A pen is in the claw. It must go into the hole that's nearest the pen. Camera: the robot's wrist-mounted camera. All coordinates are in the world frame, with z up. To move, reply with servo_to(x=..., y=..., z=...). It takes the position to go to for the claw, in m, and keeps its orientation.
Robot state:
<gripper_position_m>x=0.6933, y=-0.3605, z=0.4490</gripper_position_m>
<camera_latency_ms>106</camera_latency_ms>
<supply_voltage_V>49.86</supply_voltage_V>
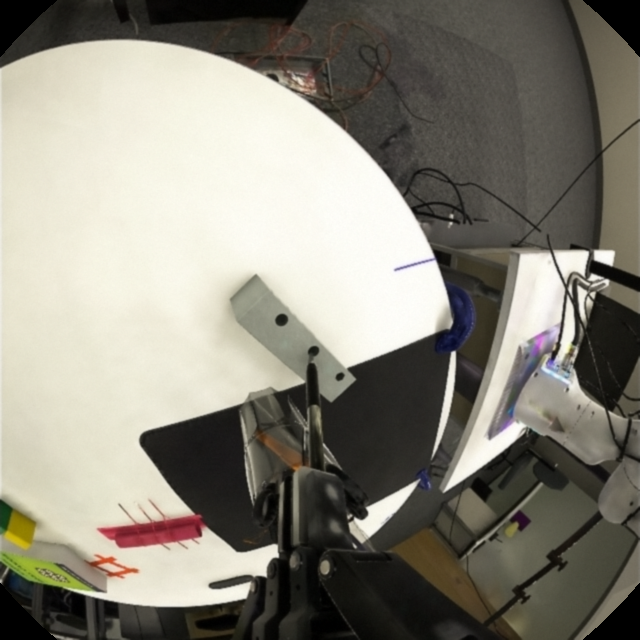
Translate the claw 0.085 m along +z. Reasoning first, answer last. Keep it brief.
Now at x=0.6933, y=-0.3605, z=0.4490
Move by x=0.0000, y=0.0000, z=0.0850
x: 0.6933 + 0.0000 = 0.6933
y: -0.3605 + 0.0000 = -0.3605
z: 0.4490 + 0.0850 = 0.5340
Answer: servo_to(x=0.6933, y=-0.3605, z=0.5340)
